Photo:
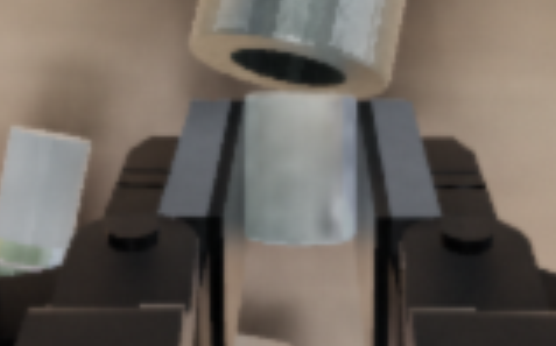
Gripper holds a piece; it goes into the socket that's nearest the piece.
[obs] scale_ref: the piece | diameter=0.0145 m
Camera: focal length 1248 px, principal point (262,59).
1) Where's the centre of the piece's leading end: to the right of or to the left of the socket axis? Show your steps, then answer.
Leading end at (300,93), socket at (288,68)
Gap along the axis ≈ 3.4 mm
Pushed straight in, it lands at (305,68)
Its miss has a component of 17.0 px right
Scale that way ≈ 7.69 px/mm
Offset = 17.0 / 7.69 = 2.2 mm
Final answer: Right

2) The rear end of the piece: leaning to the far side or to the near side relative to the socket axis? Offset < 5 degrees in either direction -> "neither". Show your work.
If it were straight, the piece would be seen about 77° from end-on
It's seen about 92° from end-on
Its rear end leans 92 - 77 = 15° to the far side, so its leading end points to the near side
Final answer: Far side

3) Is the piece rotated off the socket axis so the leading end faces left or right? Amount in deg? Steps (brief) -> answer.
Leading end at (300,93)
10 mm back along its center line: (299,171)
If it were straight, that would be at (284,168)
The difference has a component of 15.3 px right
At about 7.83 px/mm, that's 15.3 / 7.83 = 2.0 mm
Its rear end leans asin(2.0 / 10) = 12° that way, so its leading end points left
Final answer: 12 degrees left

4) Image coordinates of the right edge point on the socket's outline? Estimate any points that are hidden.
(346,80)

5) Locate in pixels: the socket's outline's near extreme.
(290,52)

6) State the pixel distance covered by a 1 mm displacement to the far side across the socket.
1.9

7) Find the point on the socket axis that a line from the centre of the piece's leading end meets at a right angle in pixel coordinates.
(282,92)
